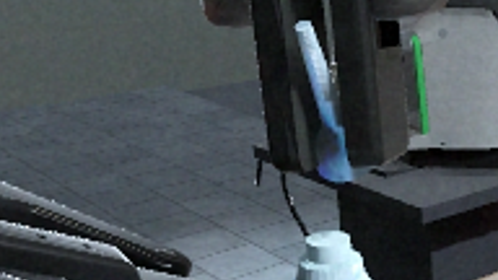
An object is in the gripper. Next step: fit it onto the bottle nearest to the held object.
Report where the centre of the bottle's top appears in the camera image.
(328, 238)
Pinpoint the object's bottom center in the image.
(348, 160)
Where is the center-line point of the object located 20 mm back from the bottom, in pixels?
(321, 79)
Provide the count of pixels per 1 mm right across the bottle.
5.0
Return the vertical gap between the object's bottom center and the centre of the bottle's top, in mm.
15 mm
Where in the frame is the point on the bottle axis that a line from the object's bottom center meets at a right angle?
(322, 168)
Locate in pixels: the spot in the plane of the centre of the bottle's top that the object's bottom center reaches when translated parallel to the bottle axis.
(353, 229)
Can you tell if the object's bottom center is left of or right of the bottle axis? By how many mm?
right, 5 mm
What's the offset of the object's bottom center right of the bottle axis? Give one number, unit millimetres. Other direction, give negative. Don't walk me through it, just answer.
5
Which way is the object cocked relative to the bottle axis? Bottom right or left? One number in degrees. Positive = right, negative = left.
11
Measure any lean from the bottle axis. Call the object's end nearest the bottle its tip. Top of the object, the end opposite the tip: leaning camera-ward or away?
Camera-ward
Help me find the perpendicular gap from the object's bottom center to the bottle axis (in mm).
7 mm
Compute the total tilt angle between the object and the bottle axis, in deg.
25 degrees
